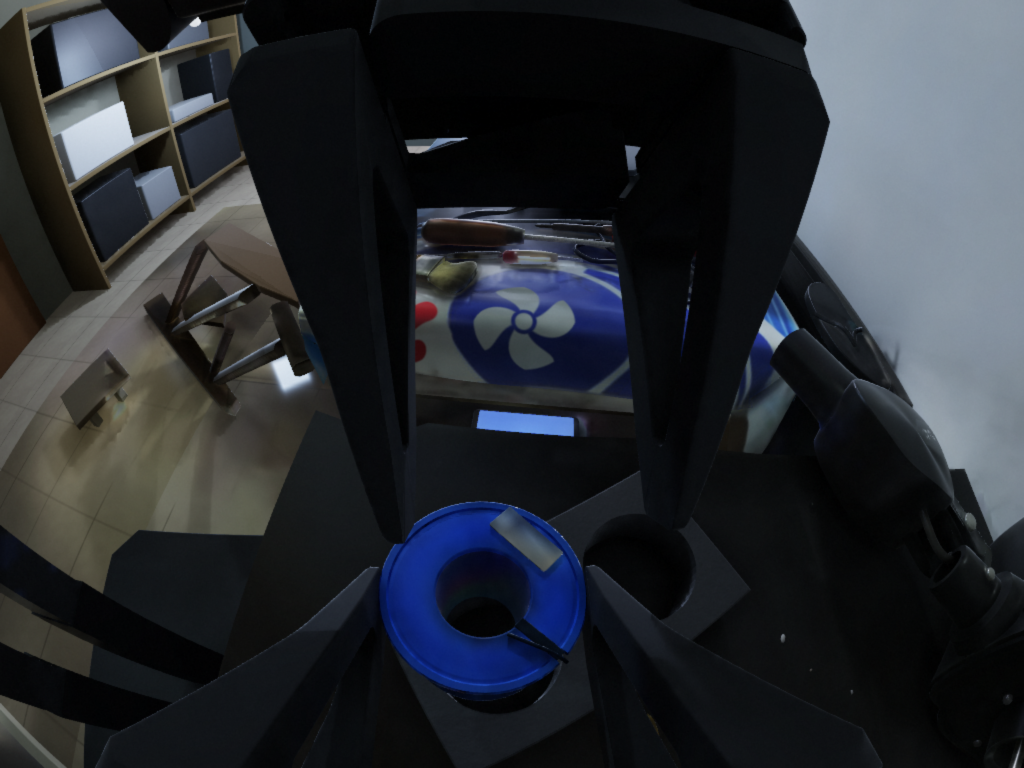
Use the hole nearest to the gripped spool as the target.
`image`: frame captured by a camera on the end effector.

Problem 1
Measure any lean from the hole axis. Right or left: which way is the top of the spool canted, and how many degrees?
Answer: Right, 2.3 degrees

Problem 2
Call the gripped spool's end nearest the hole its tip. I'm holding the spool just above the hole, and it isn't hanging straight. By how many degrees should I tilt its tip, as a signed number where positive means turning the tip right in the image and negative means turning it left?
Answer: 2.3°

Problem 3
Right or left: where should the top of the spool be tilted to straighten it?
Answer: left

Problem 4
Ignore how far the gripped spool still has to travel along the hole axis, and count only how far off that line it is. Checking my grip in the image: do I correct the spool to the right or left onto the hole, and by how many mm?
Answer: Right, 5.0 mm

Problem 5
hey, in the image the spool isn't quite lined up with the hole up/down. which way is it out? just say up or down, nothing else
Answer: up

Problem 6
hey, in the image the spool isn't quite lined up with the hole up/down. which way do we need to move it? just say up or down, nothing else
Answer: down
